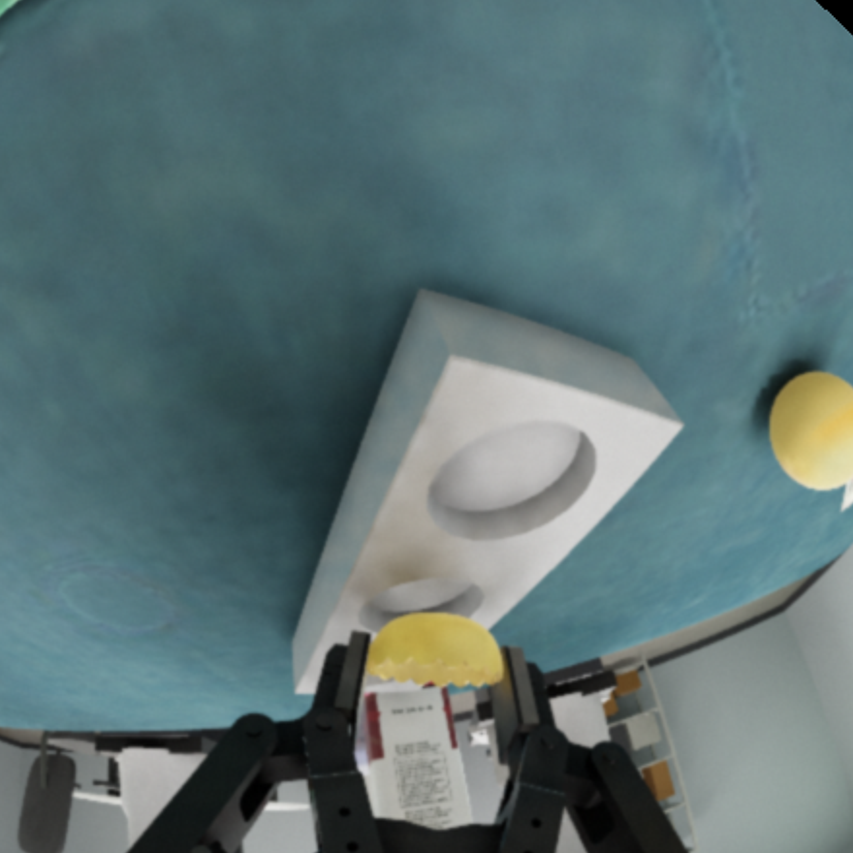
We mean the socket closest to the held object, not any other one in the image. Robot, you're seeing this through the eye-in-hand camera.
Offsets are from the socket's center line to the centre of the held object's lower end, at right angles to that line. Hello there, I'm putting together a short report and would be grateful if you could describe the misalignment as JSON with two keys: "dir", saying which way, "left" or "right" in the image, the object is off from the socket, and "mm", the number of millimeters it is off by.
{"dir": "right", "mm": 5}
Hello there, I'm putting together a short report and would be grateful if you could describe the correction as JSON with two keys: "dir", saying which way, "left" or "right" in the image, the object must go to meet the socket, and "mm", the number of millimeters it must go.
{"dir": "left", "mm": 5}
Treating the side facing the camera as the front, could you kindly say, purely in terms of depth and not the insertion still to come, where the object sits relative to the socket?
In front of it
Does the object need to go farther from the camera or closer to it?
Farther from the camera, by 15 mm.
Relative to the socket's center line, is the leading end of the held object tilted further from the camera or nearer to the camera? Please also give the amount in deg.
nearer, 7°
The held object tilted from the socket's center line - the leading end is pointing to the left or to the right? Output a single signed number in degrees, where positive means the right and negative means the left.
15
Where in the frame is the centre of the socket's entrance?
(421,610)
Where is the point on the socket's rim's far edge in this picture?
(426,633)
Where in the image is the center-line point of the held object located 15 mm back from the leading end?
(434,663)
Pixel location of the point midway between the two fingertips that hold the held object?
(433,667)
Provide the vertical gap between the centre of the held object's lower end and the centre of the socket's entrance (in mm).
13 mm
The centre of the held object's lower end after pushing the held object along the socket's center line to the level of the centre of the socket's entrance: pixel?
(431,591)
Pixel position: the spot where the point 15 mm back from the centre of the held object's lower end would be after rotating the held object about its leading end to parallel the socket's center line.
(445,661)
